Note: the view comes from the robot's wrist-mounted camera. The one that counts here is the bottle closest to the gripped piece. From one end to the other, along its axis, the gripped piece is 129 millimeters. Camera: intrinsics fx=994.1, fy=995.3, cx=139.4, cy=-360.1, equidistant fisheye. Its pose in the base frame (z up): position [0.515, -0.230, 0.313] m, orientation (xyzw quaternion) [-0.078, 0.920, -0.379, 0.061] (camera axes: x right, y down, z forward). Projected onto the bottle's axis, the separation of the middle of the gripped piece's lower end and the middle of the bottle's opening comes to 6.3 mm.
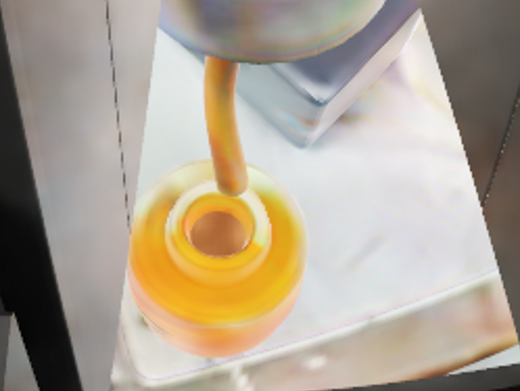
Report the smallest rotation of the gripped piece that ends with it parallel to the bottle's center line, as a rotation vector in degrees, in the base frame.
[-8, -1, 0]

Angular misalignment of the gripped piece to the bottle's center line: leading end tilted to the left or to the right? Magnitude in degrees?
0 degrees

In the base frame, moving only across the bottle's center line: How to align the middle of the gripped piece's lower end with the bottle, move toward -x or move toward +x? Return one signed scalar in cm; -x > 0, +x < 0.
-0.1

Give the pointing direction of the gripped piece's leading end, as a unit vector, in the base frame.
[-0.02, 0.14, -0.99]

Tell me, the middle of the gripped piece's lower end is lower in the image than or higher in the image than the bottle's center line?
higher

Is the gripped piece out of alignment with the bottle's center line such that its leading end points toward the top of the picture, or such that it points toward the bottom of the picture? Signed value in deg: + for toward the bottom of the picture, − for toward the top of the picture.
+8

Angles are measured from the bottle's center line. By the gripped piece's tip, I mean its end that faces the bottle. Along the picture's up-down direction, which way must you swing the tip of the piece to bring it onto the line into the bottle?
Upward

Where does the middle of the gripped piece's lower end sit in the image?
(232, 183)

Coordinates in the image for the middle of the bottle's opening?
(219, 223)

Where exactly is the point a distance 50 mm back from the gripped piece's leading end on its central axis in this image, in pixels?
(240, 73)

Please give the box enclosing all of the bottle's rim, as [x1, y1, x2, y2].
[184, 191, 254, 256]

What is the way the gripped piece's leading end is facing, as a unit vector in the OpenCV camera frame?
[0.05, 0.80, 0.60]

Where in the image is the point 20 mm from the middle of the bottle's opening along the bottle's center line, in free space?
(221, 203)

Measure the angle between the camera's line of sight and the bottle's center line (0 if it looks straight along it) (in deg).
11 degrees

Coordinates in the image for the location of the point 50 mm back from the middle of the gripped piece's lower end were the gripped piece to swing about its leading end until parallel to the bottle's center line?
(240, 112)

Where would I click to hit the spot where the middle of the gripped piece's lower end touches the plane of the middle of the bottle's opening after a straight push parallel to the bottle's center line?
(231, 190)
